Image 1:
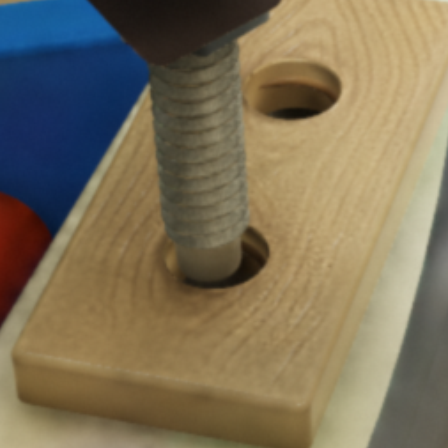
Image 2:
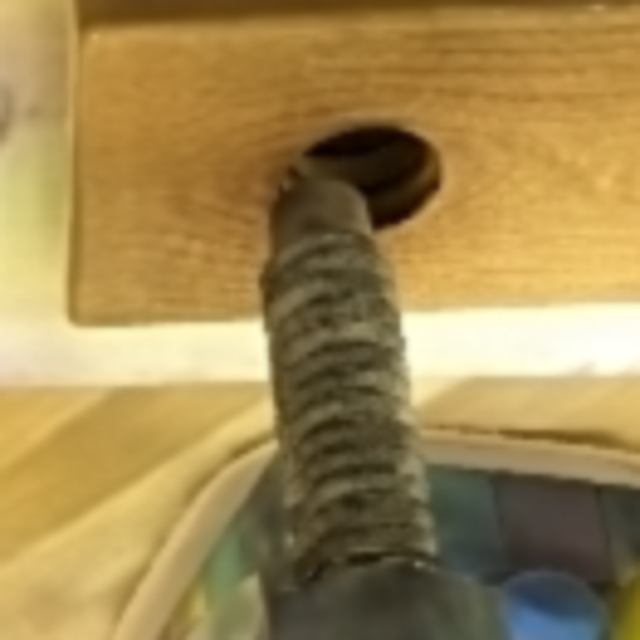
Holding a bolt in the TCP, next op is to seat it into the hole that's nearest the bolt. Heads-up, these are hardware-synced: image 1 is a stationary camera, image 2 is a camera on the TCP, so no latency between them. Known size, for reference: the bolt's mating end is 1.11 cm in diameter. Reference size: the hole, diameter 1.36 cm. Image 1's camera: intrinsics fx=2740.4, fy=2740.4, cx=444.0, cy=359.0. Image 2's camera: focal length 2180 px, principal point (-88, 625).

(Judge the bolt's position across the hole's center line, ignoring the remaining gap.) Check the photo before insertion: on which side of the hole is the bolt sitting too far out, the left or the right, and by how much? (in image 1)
The left, 1.0 mm
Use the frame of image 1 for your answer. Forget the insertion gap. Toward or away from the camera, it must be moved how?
Away from the camera
